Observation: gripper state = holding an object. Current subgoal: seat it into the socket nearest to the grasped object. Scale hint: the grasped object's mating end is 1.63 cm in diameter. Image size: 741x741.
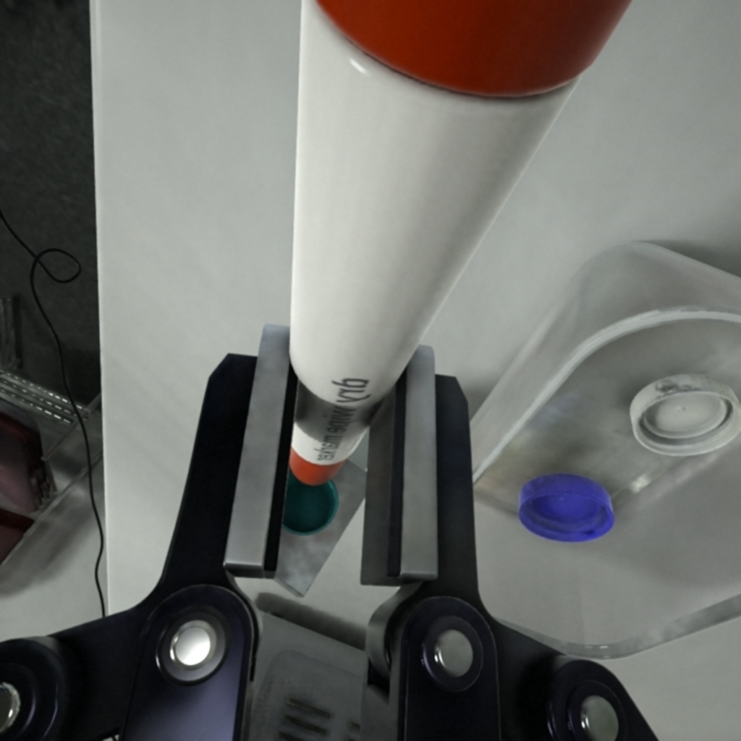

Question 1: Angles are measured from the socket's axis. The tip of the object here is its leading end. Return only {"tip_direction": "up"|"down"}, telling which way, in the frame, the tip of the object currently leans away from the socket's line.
{"tip_direction": "up"}
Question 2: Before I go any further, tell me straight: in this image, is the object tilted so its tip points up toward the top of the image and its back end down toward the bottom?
Yes
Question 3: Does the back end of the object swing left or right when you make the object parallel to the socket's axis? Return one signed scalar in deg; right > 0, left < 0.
1
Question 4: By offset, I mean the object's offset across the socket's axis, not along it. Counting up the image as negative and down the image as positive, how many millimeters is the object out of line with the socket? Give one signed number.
-11.5 mm
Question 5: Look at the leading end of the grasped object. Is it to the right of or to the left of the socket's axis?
right
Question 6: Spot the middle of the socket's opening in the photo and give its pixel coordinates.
(305, 500)
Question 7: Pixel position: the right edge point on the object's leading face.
(340, 461)
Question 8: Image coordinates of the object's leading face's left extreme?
(289, 458)
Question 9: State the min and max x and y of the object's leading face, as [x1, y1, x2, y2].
[289, 435, 339, 485]
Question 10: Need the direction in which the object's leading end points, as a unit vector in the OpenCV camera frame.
[-0.17, 0.39, 0.90]
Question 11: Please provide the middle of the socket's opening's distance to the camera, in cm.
14.6 cm
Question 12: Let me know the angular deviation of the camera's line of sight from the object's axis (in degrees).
13°
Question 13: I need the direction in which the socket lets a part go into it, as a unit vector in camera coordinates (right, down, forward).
[-0.18, 0.43, 0.88]
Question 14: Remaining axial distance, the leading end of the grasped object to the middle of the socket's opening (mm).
Can't tell exactly when looking along the axis: roughly 0 to 10 mm. A side view would settle it.
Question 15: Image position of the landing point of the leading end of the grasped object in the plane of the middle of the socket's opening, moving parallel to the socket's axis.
(314, 462)
